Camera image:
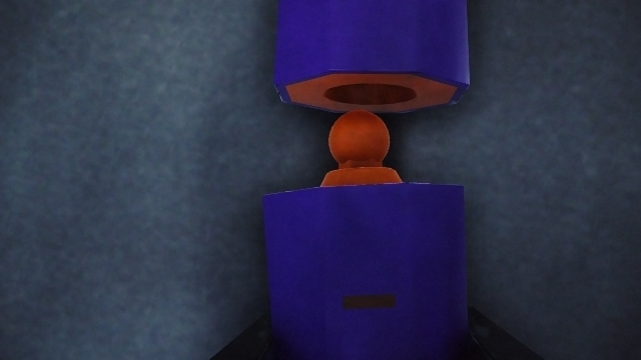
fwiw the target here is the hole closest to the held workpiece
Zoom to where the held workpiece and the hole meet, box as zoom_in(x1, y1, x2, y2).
zoom_in(210, 40, 530, 360)
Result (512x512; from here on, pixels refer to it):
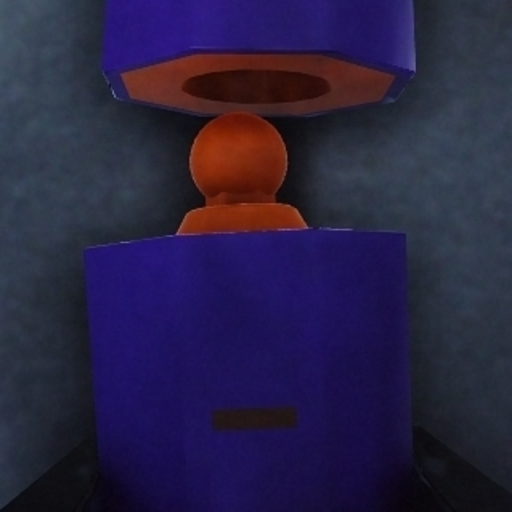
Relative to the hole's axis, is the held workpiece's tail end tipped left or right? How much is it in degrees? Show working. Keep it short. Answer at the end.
Leading end at (236, 113)
30 mm back along its center line: (249, 380)
If it were straight, that would be at (232, 380)
The difference has a component of 17.8 px right
At about 9.07 px/mm, that's 17.8 / 9.07 = 2.0 mm
Its tail end leans asin(2.0 / 30) = 4° that way, so its leading end points left
=> 4° right
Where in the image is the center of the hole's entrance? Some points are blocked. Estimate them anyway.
(256, 86)
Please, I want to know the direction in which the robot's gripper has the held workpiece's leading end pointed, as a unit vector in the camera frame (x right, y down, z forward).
[-0.05, -0.99, 0.10]
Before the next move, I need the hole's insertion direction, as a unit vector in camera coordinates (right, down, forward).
[0.02, -1.00, 0.09]
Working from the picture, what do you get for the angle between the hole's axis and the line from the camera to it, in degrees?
78
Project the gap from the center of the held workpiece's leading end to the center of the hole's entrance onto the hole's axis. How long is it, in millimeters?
3.4 mm
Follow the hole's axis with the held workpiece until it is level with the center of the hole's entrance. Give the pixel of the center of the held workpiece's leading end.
(236, 83)
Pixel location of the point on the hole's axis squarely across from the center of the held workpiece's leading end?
(255, 116)
